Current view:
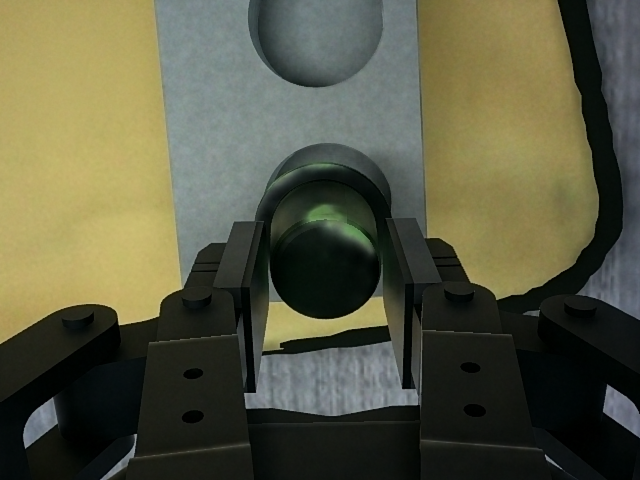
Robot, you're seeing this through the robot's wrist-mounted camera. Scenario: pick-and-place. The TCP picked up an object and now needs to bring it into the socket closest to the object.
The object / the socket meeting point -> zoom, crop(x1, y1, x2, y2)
crop(190, 60, 480, 350)
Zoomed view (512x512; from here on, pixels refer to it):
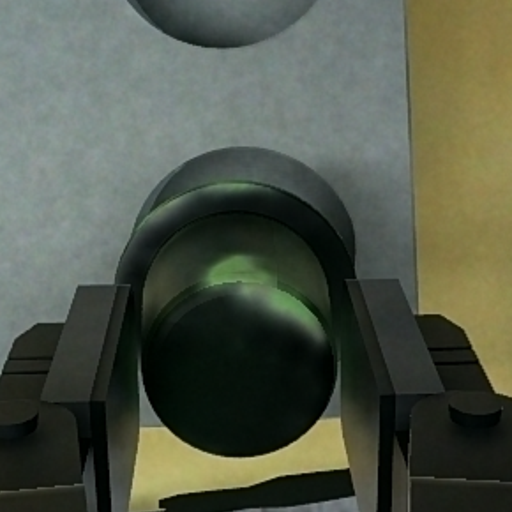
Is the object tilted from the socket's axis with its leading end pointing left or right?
left
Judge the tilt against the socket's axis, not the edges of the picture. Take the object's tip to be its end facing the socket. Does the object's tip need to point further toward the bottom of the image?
Yes
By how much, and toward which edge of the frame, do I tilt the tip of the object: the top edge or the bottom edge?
10° toward the bottom edge
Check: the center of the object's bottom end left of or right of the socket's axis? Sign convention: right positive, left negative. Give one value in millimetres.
0.2
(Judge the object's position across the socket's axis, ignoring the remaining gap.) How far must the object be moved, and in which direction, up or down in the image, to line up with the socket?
2.4 mm up
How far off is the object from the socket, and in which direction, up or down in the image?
2.4 mm down
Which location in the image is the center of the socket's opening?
(243, 263)
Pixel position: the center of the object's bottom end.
(235, 298)
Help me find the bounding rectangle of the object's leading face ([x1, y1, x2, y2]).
[113, 180, 356, 410]
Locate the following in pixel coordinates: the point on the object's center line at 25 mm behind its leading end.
(239, 362)
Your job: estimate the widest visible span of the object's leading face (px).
244 px
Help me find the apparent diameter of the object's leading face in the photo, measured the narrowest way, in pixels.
230 px
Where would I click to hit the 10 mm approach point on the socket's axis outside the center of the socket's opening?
(239, 271)
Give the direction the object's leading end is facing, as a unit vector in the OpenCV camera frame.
[-0.01, -0.32, 0.95]
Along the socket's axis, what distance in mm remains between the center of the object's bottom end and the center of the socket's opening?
Hard to tell when looking along the axis: roughly 11 to 32 mm. A look from the side would help.
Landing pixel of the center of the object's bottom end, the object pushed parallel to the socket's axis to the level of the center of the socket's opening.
(244, 278)
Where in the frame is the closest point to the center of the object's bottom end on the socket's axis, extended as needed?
(234, 281)
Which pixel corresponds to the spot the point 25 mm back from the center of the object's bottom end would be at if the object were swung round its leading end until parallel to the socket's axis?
(222, 329)
